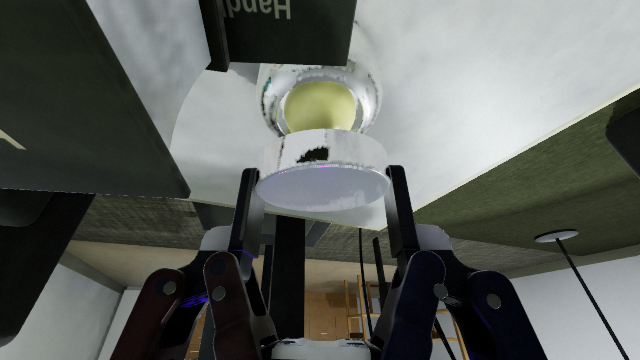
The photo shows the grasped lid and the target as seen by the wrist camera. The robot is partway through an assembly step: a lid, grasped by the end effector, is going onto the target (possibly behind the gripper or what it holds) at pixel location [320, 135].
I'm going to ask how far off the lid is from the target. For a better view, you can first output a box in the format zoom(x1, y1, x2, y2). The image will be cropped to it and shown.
zoom(220, 60, 400, 240)
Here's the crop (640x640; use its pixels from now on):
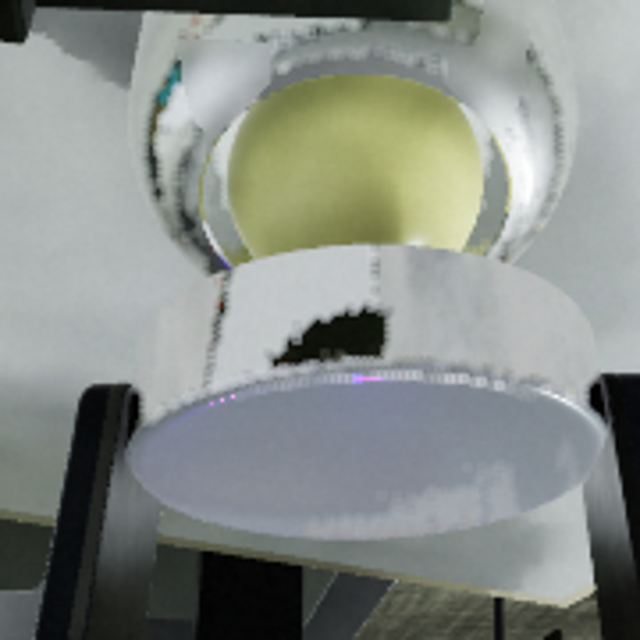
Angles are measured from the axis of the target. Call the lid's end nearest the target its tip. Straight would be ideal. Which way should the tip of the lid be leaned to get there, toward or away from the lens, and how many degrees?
Away from the lens, 9°
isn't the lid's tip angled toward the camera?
yes
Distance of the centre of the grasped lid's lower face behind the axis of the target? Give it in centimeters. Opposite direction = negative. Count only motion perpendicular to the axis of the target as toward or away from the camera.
0.00
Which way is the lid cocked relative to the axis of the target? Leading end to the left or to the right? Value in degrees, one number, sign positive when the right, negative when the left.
0
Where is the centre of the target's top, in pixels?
(357, 267)
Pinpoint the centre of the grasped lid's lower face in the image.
(364, 377)
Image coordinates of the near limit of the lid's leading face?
(359, 244)
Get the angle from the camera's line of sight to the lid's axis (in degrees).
63
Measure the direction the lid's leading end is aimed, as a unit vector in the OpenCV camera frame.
[-0.03, -0.92, 0.40]
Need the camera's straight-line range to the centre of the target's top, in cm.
13.3 cm
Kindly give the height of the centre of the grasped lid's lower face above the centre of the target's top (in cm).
2.11
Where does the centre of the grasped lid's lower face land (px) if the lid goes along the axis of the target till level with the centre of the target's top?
(359, 267)
